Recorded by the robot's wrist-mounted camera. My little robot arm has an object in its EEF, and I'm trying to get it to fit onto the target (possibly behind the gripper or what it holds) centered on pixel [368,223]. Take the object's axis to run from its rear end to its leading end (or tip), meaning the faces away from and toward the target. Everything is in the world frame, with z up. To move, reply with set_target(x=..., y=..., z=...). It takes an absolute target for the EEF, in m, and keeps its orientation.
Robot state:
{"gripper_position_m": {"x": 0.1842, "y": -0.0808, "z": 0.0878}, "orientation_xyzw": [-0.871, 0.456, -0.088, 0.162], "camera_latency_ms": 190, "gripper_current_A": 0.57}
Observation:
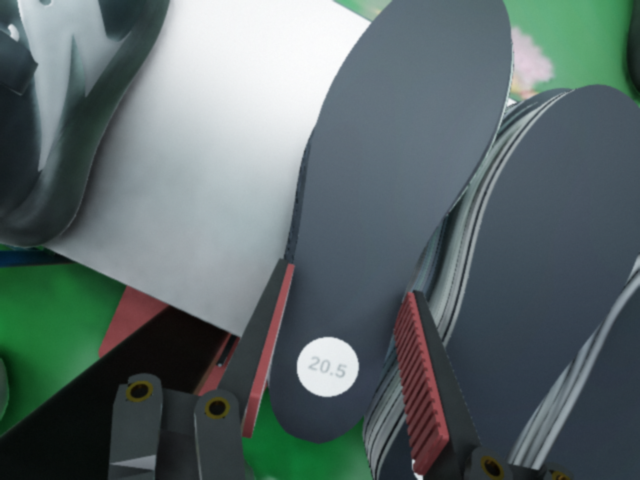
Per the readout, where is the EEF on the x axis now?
0.1842 m

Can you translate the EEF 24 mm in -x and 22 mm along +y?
set_target(x=0.1602, y=-0.0588, z=0.0878)
